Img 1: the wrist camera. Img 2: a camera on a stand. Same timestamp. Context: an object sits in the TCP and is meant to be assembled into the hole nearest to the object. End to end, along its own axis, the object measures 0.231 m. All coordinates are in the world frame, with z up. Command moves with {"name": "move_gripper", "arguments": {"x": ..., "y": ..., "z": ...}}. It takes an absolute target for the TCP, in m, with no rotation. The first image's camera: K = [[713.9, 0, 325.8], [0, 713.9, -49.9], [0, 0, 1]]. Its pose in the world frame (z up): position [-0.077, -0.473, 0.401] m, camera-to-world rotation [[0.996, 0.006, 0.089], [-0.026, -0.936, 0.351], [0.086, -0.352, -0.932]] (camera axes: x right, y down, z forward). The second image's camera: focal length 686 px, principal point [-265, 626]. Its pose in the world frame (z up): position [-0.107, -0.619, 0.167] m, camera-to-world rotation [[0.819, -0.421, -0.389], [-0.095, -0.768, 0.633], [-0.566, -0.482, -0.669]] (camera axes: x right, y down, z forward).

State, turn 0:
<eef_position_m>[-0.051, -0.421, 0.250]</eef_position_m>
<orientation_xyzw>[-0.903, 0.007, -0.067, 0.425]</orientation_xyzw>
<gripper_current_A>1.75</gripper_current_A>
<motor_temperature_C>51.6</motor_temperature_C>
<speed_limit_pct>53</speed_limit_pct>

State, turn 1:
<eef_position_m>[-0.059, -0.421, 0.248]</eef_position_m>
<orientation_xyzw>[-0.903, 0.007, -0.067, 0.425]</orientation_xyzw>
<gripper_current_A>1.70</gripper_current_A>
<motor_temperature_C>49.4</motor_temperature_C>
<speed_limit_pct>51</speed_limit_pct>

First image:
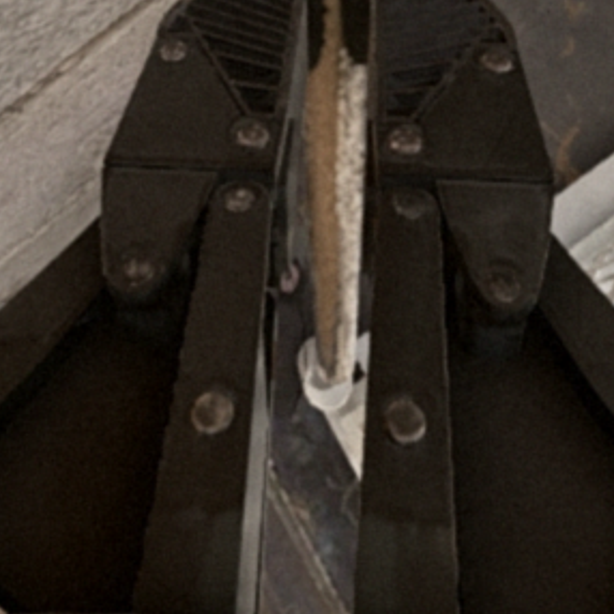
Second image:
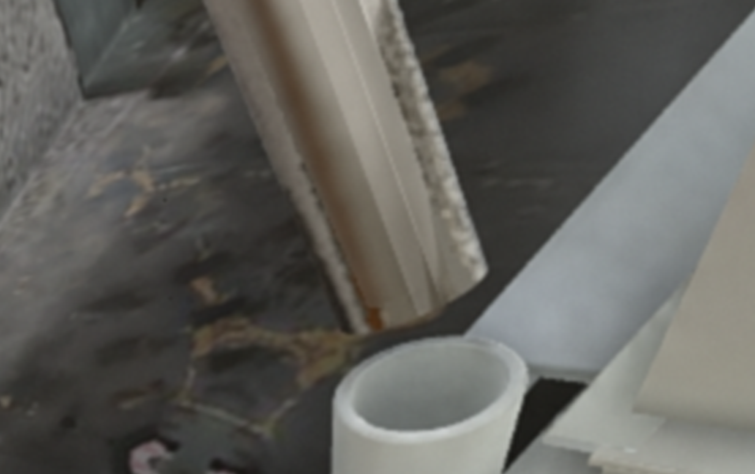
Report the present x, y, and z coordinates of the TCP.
[-0.059, -0.421, 0.248]
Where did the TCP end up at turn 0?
[-0.051, -0.421, 0.250]
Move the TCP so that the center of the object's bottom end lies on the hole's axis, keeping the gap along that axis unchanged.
{"name": "move_gripper", "arguments": {"x": -0.061, "y": -0.429, "z": 0.248}}
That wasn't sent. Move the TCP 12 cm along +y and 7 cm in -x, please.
{"name": "move_gripper", "arguments": {"x": -0.129, "y": -0.301, "z": 0.248}}
